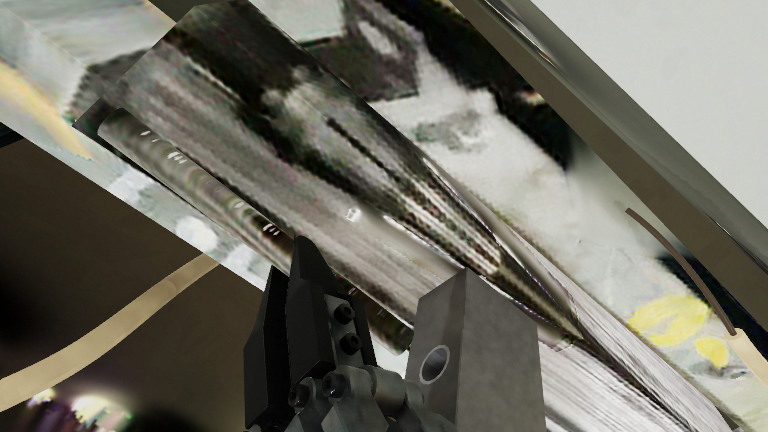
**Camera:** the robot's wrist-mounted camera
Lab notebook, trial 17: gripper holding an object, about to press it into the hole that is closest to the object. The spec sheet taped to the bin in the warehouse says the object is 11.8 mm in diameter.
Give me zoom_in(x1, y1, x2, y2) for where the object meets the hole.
zoom_in(320, 312, 440, 432)
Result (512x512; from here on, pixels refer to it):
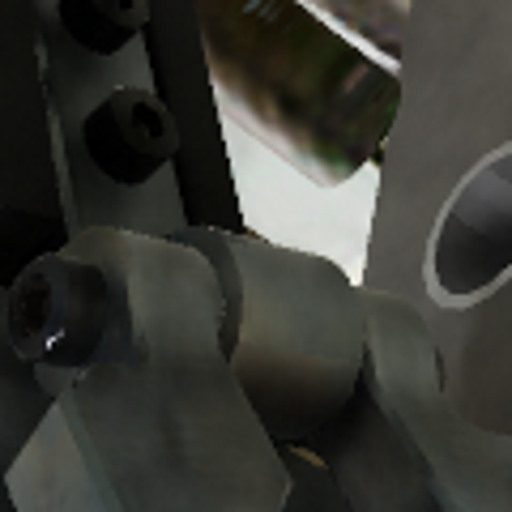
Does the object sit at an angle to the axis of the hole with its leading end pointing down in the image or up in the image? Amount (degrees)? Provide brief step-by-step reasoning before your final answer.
Leading end at [356, 131]
10 mm back along its center line: [273, 67]
If it were straight, that would be at [273, 71]
The difference has a component of 2.7 px up in the image
At about 11.46 px/mm, that's 2.7 / 11.46 = 0.2 mm
Its rear end leans asin(0.2 / 10) = 1° that way, so its leading end points down in the image
So: 1° down
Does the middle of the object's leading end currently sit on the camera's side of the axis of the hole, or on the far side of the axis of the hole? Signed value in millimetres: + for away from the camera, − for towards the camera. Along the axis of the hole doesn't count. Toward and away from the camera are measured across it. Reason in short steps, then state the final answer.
Leading end at [356, 131], hole at [487, 222]
Gap along the axis ≈ 18.0 mm
Pushed straight in, it lands at [501, 234]
Its miss has a component of 17.8 px towards the camera
Scale that way ≈ 5.71 px/mm
Offset = 17.8 / 5.71 = 3.1 mm
So: -3.1
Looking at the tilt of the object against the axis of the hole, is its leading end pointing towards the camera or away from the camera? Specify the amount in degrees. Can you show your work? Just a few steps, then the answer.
If it were straight, the object would be seen about 64° from end-on
It's seen about 67° from end-on
Its rear end leans 67 - 64 = 3° away from the camera, so its leading end points towards the camera
So: 3° towards
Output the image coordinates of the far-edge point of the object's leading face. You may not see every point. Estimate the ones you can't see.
[336, 116]
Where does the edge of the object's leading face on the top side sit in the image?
[395, 75]
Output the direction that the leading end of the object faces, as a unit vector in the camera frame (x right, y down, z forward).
[0.76, 0.62, 0.20]
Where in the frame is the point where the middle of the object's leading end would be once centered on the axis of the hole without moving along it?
[345, 120]
